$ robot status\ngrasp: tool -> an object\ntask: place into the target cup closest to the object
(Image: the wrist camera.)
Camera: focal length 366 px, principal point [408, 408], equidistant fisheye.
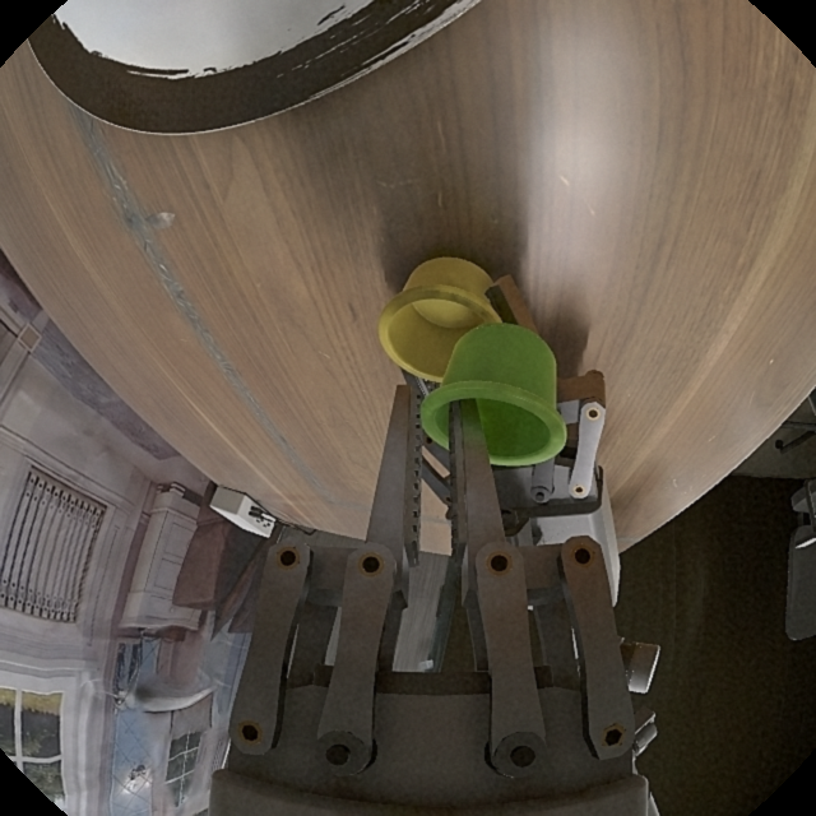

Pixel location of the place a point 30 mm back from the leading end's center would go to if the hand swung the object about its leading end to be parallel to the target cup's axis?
[501, 421]

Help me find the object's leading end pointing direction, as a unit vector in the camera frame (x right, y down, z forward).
[0.28, -0.83, 0.48]

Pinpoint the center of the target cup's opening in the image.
[440, 342]

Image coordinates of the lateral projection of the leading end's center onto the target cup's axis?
[436, 358]

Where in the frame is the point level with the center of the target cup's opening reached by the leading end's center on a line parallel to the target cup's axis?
[506, 339]

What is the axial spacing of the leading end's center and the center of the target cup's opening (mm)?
9 mm

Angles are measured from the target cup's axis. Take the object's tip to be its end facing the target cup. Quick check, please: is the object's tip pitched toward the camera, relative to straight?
Yes

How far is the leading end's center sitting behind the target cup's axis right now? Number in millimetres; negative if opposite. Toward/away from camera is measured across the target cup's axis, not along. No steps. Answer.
-7

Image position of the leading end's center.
[505, 356]

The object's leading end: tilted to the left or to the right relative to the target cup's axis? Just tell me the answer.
right

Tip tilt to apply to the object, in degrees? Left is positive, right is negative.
+5°

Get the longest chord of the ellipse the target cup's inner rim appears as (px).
108 px

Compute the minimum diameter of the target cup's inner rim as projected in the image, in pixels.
75 px

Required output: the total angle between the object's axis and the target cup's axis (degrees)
6°
